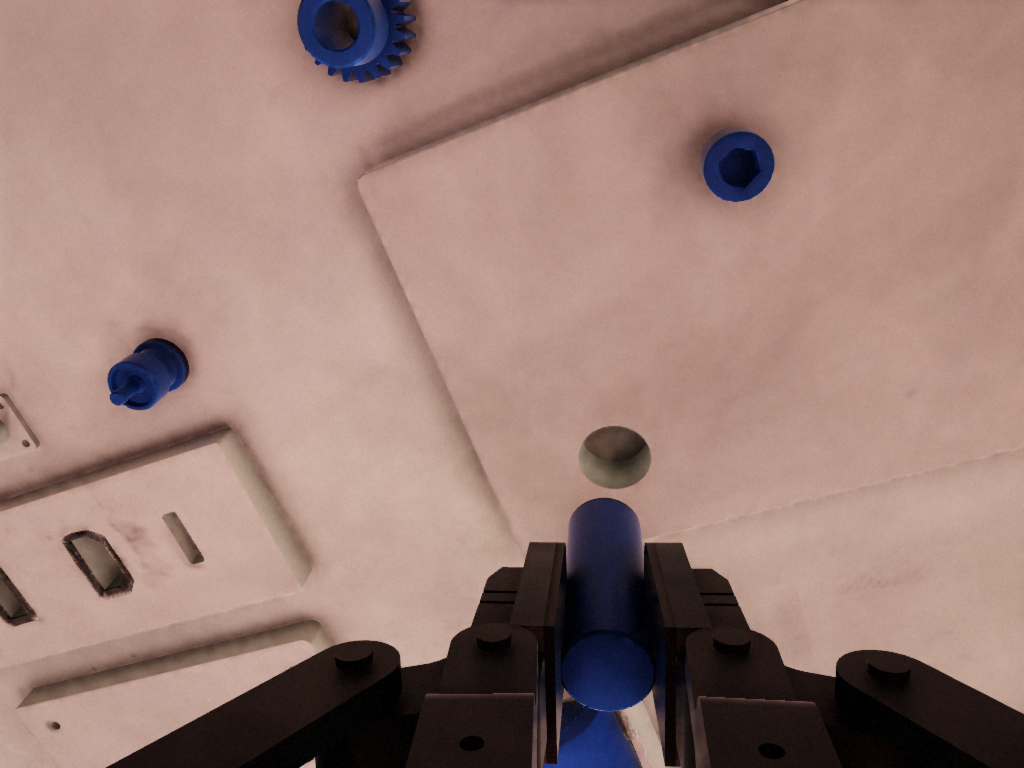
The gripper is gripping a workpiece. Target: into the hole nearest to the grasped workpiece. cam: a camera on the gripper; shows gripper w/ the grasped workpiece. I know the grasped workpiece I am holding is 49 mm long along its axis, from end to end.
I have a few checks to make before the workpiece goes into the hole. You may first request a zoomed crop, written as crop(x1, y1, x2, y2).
crop(410, 300, 830, 720)
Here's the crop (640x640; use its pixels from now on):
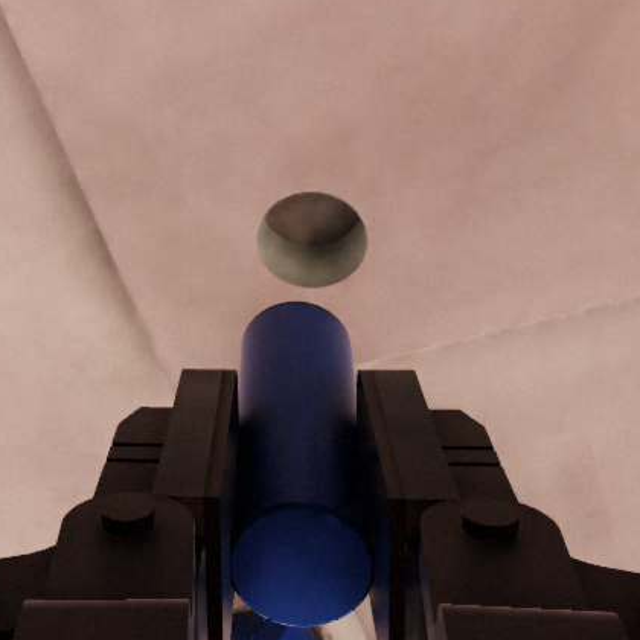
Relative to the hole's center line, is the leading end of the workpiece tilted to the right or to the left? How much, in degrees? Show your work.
Leading end at (296, 349)
30 mm back along its center line: (298, 466)
If it were straight, that would be at (293, 489)
The difference has a component of 4.9 px to the right
At about 8.2 px/mm, that's 4.9 / 8.2 = 0.6 mm
Its rear end leans asin(0.6 / 30) = 1° that way, so its leading end points to the left
Answer: left, 1°
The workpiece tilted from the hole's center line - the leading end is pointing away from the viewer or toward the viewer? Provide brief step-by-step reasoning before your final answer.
Leading end at (296, 349)
30 mm back along its center line: (298, 466)
If it were straight, that would be at (293, 489)
The difference has a component of 22.2 px toward the viewer
At about 6.46 px/mm, that's 22.2 / 6.46 = 3.4 mm
Its rear end leans asin(3.4 / 30) = 7° that way, so its leading end points away from the viewer
Answer: away
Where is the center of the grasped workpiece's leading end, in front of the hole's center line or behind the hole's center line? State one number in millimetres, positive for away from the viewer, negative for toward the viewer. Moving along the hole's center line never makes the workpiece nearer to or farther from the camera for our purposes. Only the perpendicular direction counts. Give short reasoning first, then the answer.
Leading end at (296, 349), hole at (311, 241)
Gap along the axis ≈ 18.0 mm
Pushed straight in, it lands at (297, 284)
Its miss has a component of 43.3 px away from the viewer
Scale that way ≈ 5.5 px/mm
Offset = 43.3 / 5.5 = 7.9 mm
Answer: 7.9
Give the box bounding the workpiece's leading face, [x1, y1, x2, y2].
[241, 299, 351, 398]
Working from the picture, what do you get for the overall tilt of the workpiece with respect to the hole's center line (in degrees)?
7°
